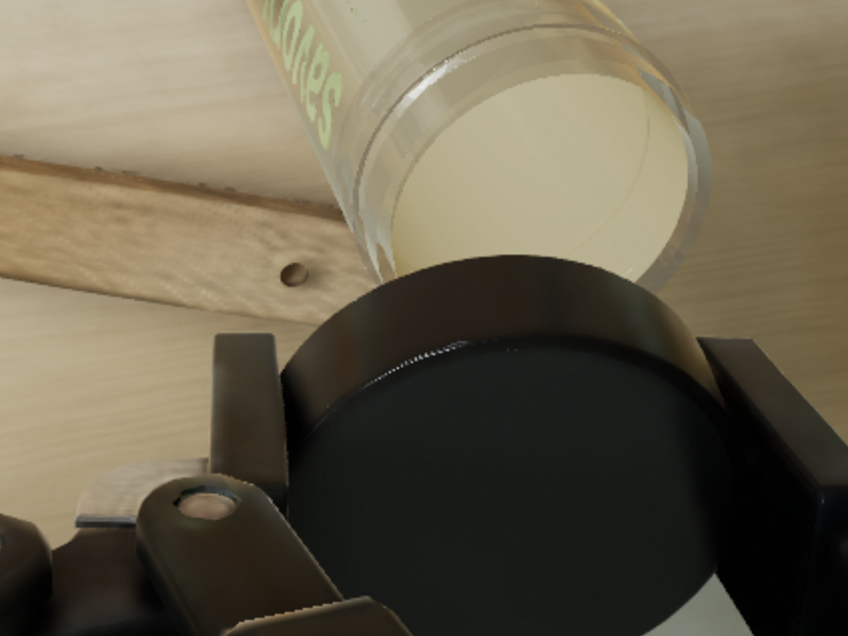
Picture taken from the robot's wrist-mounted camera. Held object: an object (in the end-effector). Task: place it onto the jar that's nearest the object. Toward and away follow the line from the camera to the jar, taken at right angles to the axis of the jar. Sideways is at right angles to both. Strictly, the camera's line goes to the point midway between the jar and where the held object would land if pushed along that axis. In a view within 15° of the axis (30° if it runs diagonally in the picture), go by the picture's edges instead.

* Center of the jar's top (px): [546, 218]
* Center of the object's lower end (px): [485, 439]
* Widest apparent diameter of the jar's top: 355 px
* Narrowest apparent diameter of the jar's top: 271 px
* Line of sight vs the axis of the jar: 40°
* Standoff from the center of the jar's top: 32 mm
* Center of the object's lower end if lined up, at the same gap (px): [649, 371]
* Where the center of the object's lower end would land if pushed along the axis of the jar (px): [405, 277]
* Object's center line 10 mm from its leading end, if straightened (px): [516, 502]
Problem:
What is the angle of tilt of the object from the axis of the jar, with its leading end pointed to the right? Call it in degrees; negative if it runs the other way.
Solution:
8
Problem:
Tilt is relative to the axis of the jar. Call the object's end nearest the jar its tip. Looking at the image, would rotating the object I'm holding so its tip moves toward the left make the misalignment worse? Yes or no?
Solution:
No
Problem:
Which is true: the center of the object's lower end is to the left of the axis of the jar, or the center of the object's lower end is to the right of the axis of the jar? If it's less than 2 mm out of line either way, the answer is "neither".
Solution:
Left
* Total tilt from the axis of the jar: 9°
